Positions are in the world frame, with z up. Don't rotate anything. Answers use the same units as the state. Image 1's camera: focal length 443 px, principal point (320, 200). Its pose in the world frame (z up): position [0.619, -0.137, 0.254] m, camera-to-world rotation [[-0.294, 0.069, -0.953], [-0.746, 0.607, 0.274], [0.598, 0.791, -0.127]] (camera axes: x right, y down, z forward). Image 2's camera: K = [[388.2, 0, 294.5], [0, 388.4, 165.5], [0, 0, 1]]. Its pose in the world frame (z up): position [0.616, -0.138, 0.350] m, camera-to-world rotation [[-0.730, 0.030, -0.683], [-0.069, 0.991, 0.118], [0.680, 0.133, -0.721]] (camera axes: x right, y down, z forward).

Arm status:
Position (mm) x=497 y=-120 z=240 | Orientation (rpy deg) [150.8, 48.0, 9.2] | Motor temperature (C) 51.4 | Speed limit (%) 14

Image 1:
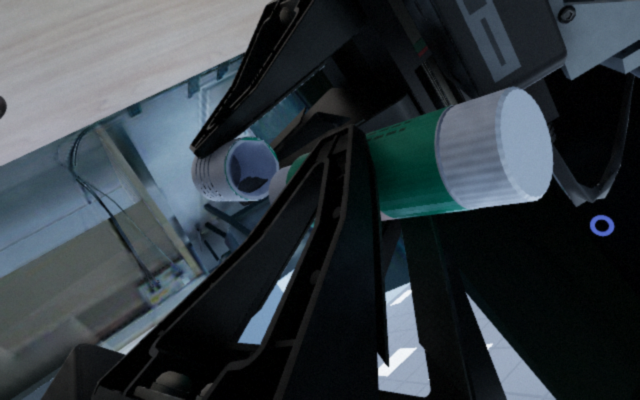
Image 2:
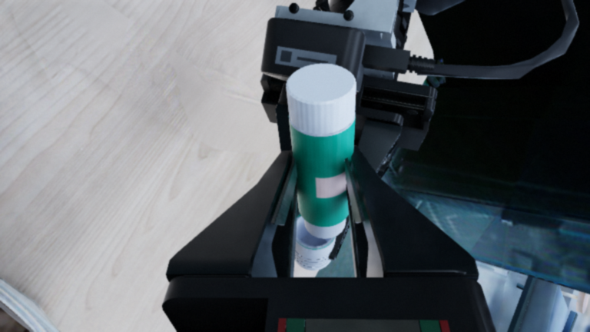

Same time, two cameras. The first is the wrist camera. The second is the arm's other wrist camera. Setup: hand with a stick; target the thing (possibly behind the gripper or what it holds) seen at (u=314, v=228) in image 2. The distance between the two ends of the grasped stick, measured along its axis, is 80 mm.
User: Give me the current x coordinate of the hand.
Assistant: 497 mm
